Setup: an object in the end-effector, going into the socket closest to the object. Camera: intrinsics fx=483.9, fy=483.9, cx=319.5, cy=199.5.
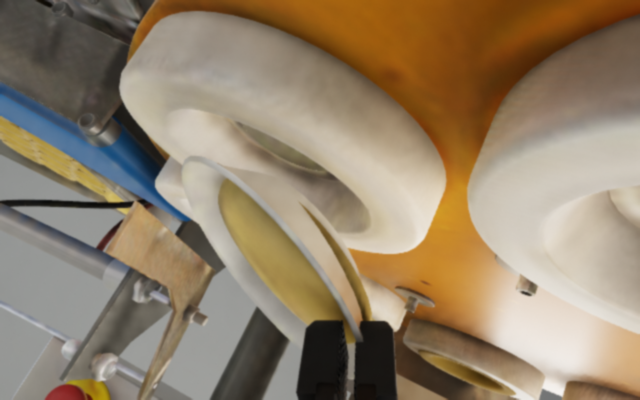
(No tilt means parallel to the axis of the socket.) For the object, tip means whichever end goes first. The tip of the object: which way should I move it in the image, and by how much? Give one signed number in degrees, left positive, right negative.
22°

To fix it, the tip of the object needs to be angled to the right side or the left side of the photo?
It needs to be angled to the left side.

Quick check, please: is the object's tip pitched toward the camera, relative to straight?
No

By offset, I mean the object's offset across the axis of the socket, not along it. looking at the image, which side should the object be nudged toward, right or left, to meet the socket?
left

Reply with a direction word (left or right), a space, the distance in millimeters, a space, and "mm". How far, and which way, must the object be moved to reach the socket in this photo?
left 18.1 mm

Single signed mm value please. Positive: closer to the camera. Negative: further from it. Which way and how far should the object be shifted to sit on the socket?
-11.5

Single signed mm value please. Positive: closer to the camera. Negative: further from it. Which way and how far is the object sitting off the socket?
11.5

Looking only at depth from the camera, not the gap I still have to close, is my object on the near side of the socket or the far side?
It's on the near side.
